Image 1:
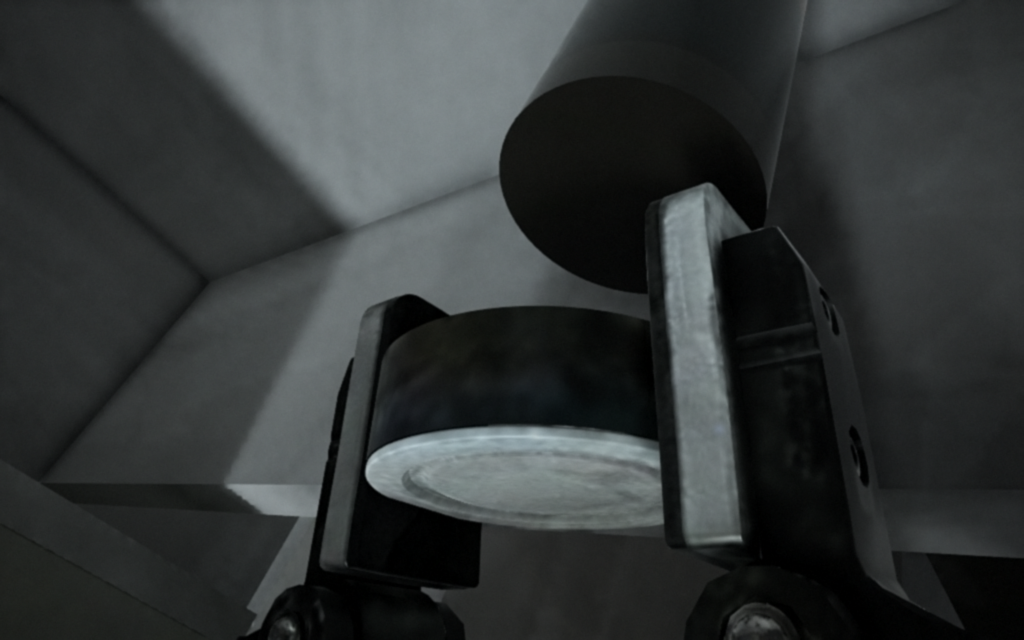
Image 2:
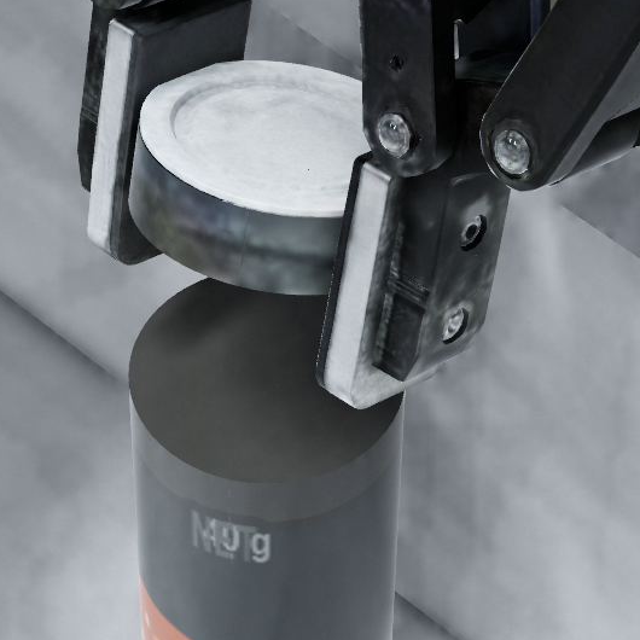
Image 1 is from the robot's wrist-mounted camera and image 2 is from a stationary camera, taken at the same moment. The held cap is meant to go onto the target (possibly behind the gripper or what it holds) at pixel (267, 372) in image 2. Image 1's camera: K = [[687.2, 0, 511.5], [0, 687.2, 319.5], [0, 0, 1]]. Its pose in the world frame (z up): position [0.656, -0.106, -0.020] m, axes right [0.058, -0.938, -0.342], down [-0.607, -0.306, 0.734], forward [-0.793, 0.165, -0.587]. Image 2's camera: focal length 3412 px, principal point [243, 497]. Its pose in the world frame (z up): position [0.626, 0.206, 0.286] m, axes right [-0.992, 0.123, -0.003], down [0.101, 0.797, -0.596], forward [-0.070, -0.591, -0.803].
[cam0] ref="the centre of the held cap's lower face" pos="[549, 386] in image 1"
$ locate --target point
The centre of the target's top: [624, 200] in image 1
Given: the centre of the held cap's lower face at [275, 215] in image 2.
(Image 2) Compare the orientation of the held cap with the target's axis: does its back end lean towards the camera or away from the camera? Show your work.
If it were straight, the held cap would be seen about 41° from end-on
It's seen about 60° from end-on
Its back end leans 60 - 41 = 19° away from the camera, so its leading end points towards the camera
=> Away
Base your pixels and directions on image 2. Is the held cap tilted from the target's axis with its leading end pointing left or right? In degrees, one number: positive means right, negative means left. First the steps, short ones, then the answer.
Leading end at [275, 215]
10 mm back along its center line: [285, 151]
If it were straight, that would be at [275, 166]
The difference has a component of 10.1 px right
At about 7.45 px/mm, that's 10.1 / 7.45 = 1.4 mm
Its back end leans asin(1.4 / 10) = 8° that way, so its leading end points left
=> -8
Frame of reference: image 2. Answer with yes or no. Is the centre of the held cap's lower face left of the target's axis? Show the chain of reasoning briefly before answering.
Leading end at [275, 215], target at [267, 372]
Gap along the axis ≈ 34.6 mm
Pushed straight on, it lands at [274, 374]
Its miss has a component of 7.1 px right
Scale that way ≈ 6.93 px/mm
Offset = 7.1 / 6.93 = 1.0 mm
=> No
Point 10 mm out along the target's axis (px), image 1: [607, 244]
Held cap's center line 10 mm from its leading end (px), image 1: [546, 467]
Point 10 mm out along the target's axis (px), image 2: [267, 328]
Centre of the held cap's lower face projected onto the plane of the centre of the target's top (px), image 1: [621, 204]
